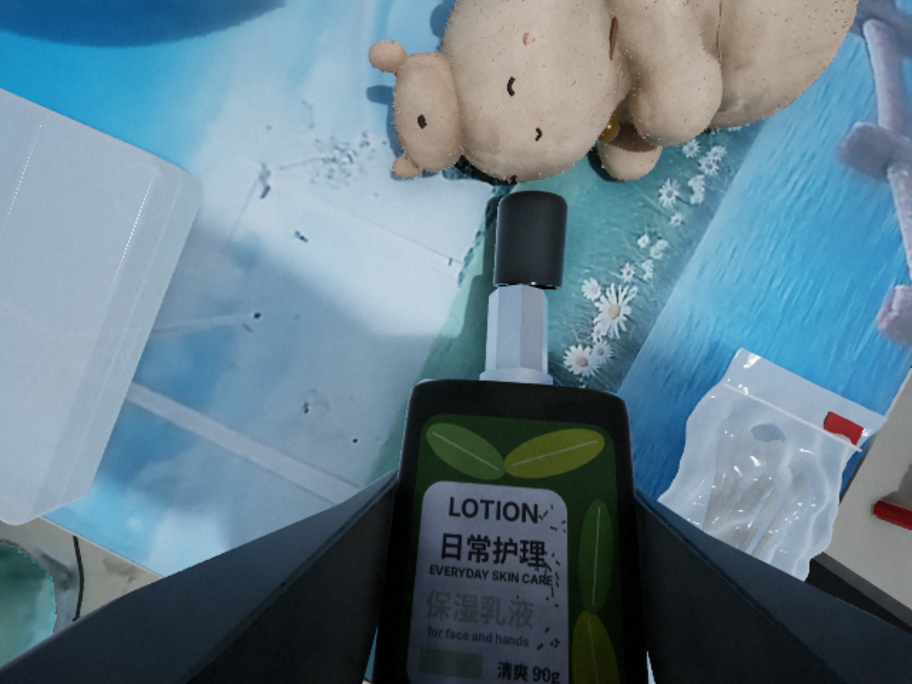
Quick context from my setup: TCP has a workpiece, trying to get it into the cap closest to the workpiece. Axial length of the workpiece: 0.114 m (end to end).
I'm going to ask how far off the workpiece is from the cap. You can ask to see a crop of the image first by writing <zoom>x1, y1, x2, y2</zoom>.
<zoom>380, 250, 620, 490</zoom>
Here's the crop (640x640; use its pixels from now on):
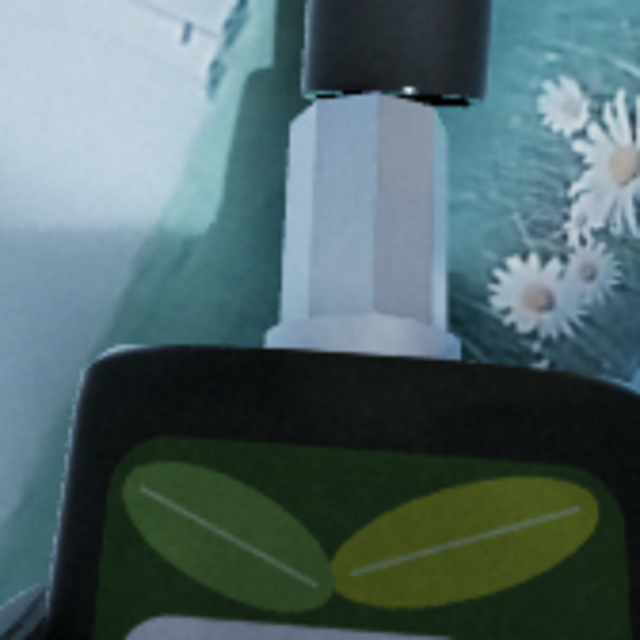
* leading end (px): (368, 128)
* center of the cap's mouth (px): (393, 100)
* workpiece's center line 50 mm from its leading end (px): (352, 613)
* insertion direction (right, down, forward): [0.05, -1.00, -0.05]
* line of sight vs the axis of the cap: 85 deg
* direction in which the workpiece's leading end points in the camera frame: [0.08, -0.94, 0.33]
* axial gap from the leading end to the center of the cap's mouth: 4.0 mm
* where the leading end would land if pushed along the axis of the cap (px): (370, 90)
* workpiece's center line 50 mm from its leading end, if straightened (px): (340, 583)
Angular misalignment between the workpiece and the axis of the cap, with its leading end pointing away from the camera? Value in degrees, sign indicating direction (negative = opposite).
22
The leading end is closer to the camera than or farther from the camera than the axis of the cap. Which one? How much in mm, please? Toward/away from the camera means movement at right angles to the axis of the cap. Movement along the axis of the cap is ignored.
Unclear from this view: somewhere between 21.0 mm closer and 0.0 mm. I'd look again from closer, or from another side.
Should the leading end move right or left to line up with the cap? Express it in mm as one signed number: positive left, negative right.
-2.5
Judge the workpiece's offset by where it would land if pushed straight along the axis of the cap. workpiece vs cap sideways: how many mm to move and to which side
2.5 mm, right
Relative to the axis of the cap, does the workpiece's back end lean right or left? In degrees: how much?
right, 2 deg
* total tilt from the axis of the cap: 22 deg
